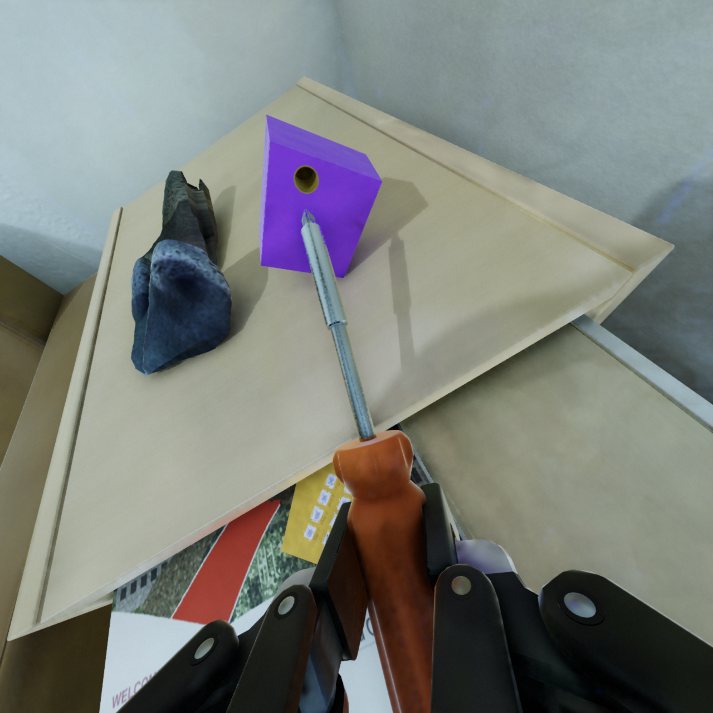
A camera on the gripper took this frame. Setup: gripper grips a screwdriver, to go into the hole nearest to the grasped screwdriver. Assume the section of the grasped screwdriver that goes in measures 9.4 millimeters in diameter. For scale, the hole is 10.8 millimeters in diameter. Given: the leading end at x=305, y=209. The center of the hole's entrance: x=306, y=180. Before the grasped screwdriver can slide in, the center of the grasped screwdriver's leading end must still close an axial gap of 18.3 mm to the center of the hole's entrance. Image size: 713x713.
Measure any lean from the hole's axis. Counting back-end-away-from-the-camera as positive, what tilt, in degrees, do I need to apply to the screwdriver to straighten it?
-19 degrees

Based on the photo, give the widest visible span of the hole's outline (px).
26 px

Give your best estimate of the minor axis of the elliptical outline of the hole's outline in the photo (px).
22 px

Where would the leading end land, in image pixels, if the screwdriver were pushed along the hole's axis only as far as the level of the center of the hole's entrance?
x=300, y=189

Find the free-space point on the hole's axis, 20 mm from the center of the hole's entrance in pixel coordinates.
x=312, y=201

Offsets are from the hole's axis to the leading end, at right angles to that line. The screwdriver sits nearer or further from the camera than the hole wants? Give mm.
Further, 3.5 mm.

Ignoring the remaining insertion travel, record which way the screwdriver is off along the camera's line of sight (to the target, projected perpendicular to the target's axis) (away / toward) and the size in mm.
Away, 3.5 mm

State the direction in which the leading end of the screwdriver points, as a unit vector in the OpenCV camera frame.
[-0.27, -0.94, 0.19]

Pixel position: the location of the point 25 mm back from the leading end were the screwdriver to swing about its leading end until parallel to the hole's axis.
x=313, y=242

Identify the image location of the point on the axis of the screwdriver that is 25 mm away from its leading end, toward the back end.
x=318, y=257

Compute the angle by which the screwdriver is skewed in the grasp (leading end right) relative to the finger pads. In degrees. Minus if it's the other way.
+1
